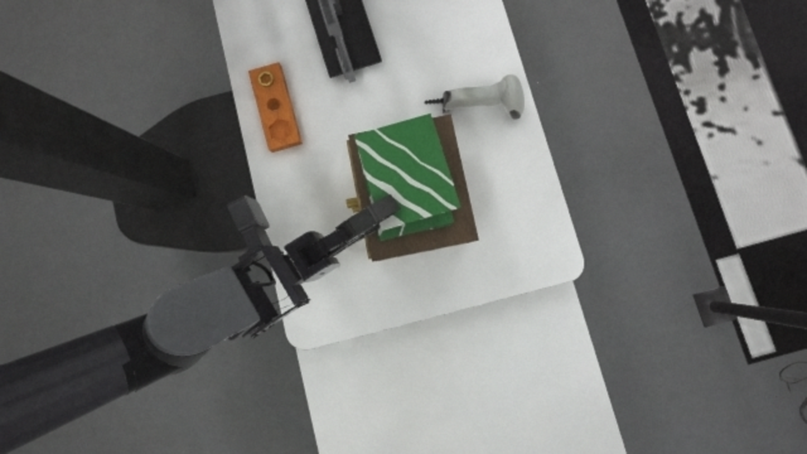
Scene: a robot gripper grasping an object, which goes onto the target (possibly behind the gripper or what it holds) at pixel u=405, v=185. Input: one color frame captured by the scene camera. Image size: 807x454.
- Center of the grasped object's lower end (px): [406, 171]
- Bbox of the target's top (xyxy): [357, 132, 454, 240]
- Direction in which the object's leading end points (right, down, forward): [0.01, 0.12, 0.99]

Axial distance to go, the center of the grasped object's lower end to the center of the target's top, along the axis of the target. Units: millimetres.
Unclear when looking along the axis: roughly 2 to 55 mm. A side view would settle it.
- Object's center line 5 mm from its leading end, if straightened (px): [406, 170]
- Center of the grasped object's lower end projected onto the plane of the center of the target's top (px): [406, 177]
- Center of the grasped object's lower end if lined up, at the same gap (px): [405, 180]

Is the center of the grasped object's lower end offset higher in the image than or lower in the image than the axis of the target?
Higher

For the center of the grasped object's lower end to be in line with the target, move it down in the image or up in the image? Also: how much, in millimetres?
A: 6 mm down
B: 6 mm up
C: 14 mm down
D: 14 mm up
C

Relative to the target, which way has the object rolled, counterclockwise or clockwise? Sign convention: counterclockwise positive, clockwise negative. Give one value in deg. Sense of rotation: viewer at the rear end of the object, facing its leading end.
2
